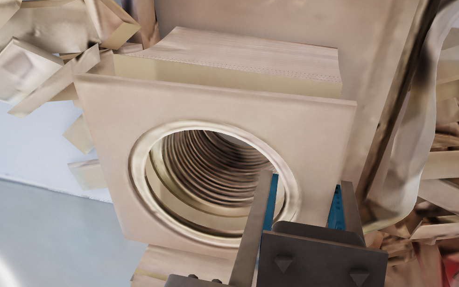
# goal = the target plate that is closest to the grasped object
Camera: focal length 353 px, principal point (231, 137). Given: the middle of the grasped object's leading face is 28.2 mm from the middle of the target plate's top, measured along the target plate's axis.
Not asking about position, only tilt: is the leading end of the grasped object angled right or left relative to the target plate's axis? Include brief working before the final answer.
Leading end at (213, 184)
10 mm back along its center line: (208, 198)
If it were straight, that would be at (208, 197)
The difference has a component of 0.8 px right
At about 1.92 px/mm, that's 0.8 / 1.92 = 0.4 mm
Its rear end leans asin(0.4 / 10) = 2° that way, so its leading end points left
=> Left
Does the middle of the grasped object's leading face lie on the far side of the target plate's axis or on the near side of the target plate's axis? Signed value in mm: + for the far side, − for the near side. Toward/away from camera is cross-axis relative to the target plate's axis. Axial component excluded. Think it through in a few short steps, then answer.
Leading end at (213, 184), target plate at (218, 163)
Gap along the axis ≈ 28.2 mm
Pushed straight on, it lands at (225, 155)
Its miss has a component of 9.9 px to the near side
Scale that way ≈ 1.28 px/mm
Offset = 9.9 / 1.28 = 7.7 mm
=> -7.7
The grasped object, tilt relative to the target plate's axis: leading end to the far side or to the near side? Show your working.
Leading end at (213, 184)
10 mm back along its center line: (208, 198)
If it were straight, that would be at (208, 197)
The difference has a component of 1.4 px to the far side
At about 1.38 px/mm, that's 1.4 / 1.38 = 1.0 mm
Its rear end leans asin(1.0 / 10) = 6° that way, so its leading end points to the near side
=> Near side
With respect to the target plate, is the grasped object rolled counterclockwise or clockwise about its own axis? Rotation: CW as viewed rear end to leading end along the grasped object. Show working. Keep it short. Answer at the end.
Across its leading end, its midline runs from (108, 168) to (330, 202)
Matched to the target plate, that would run from (107, 166) to (329, 205)
So it's rolled about 2° counterclockwise
=> Counterclockwise
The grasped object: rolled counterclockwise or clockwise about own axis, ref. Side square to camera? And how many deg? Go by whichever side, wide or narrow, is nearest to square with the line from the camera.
Counterclockwise, 16 degrees
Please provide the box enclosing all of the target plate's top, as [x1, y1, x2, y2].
[111, 53, 343, 250]
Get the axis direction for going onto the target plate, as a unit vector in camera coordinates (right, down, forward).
[0.22, -0.53, 0.82]
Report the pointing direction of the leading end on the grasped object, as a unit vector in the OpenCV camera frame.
[0.21, -0.62, 0.76]
